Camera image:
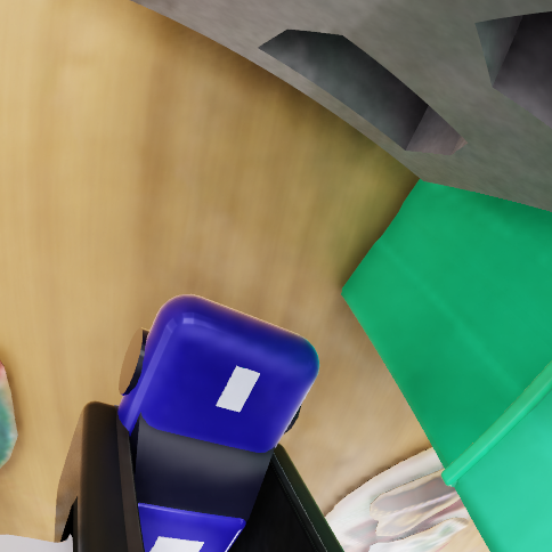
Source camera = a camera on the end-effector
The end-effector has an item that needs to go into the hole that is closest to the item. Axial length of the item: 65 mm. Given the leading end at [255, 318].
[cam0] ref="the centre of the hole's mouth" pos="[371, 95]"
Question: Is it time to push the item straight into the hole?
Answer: No. Shift the item 2.9 mm to the near side. Then push it straight in.
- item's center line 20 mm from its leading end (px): [198, 431]
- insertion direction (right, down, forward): [0.46, -0.85, -0.27]
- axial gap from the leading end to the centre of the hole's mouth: 34.8 mm
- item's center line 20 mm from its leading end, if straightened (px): [195, 430]
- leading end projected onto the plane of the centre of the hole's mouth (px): [370, 103]
